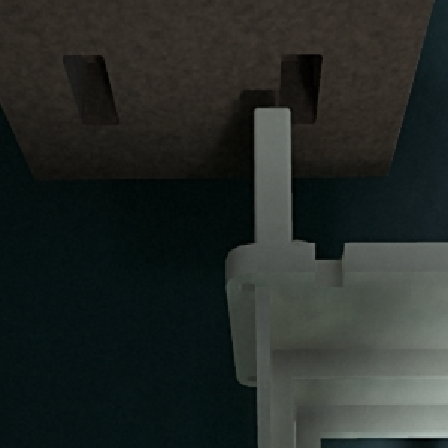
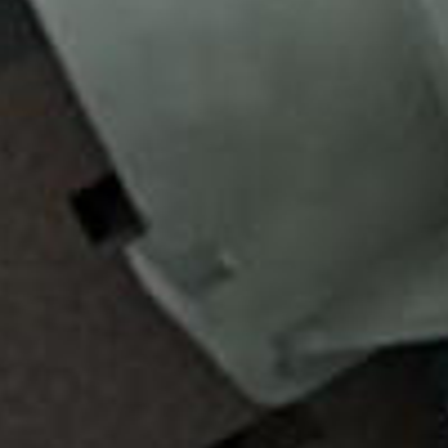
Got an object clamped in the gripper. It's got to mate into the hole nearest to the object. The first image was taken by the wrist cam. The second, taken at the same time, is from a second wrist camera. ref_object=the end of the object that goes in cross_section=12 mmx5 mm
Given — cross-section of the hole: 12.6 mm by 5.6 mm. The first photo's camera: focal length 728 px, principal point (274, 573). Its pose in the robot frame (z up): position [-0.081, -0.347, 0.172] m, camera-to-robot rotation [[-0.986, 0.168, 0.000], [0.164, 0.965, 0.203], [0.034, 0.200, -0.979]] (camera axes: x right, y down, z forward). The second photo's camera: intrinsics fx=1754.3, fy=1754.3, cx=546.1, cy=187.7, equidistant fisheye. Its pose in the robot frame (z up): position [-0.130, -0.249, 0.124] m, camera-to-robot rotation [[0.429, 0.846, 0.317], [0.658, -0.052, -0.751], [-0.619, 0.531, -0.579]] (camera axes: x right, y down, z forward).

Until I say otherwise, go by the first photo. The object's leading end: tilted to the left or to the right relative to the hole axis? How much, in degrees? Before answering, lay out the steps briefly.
Leading end at (271, 136)
30 mm back along its center line: (273, 335)
If it were straight, that would be at (278, 333)
The difference has a component of 4.4 px to the left
At about 7.2 px/mm, that's 4.4 / 7.2 = 0.6 mm
Its rear end leans asin(0.6 / 30) = 1° that way, so its leading end points to the right
=> 1° right
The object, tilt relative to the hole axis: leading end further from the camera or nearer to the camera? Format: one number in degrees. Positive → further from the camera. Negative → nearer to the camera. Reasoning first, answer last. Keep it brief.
Leading end at (271, 136)
30 mm back along its center line: (273, 335)
If it were straight, that would be at (278, 333)
The difference has a component of 1.9 px further from the camera
At about 3.31 px/mm, that's 1.9 / 3.31 = 0.6 mm
Its rear end leans asin(0.6 / 30) = 1° that way, so its leading end points nearer to the camera
=> -1
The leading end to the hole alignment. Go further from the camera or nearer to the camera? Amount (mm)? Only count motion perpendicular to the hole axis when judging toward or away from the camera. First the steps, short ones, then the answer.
The first photo: leading end at (271, 136), hole at (299, 91)
The second photo: leading end at (191, 234), hole at (139, 189)
Let g be the gap along the axis, d the offset away from the first photo's camera, and s the offset to the right in the first photo
s ≈ -4.2 mm
In the first photo it looks 5.2 mm out along the axis: 0.75 g + 0.66 d + 0.01 s = 5.2
In the second photo it looks -0.3 mm across the axis (down is positive): -0.96 d - 0.27 s = -0.3
Solving: g = 5.7 mm, d = 1.5 mm
=> 1.5 mm nearer
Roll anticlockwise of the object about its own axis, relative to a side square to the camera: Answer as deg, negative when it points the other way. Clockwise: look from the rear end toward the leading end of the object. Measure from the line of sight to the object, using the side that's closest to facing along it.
-1
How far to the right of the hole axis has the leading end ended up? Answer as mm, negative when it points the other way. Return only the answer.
-4.2
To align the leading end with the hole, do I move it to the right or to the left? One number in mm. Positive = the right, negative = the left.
4.2
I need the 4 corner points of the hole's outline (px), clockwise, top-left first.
(281, 54), (322, 53), (315, 124), (278, 124)
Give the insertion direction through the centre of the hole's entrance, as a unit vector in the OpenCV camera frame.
[-0.03, -0.99, 0.13]
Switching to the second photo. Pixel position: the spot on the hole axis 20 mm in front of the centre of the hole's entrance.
(203, 249)
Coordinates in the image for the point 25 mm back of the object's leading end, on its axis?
(293, 322)
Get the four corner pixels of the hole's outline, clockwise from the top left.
(66, 196), (186, 130), (210, 182), (92, 248)
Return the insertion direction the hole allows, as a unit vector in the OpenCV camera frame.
[-0.47, -0.24, 0.85]
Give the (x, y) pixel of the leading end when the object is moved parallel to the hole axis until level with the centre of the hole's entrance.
(174, 217)
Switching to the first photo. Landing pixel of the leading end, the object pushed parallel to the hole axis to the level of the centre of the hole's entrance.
(270, 100)
